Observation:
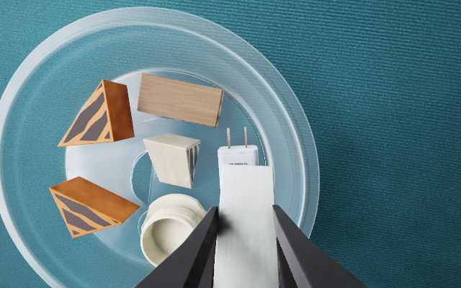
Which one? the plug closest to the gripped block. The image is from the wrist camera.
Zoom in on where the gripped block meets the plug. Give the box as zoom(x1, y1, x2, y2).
zoom(150, 98, 340, 288)
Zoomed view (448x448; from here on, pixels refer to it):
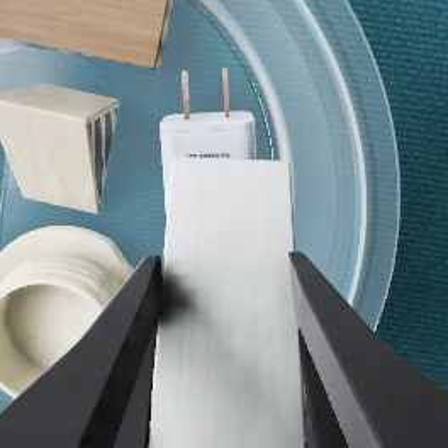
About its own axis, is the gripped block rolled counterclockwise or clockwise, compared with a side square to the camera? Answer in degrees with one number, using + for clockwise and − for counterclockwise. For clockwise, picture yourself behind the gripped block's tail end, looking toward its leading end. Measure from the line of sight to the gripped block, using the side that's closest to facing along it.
5.1
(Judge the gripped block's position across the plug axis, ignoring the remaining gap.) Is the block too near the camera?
No
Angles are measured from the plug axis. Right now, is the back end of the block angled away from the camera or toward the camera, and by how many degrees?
Away from the camera, 3.9 degrees
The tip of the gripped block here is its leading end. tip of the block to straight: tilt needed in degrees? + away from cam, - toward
+3.9°
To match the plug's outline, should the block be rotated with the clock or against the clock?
against
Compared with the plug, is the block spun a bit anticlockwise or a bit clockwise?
clockwise
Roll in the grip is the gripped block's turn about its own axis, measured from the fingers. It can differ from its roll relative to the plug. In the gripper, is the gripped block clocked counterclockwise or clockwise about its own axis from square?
clockwise
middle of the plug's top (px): x=210, y=192
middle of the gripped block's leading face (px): x=226, y=238
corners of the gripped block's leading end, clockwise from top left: x=172, y=155, x=289, y=160, x=277, y=316, x=168, y=310
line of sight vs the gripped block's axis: 27.6°
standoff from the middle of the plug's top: 28.8 mm
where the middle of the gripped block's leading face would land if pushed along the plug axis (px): x=225, y=199
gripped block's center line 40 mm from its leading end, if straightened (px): x=231, y=340
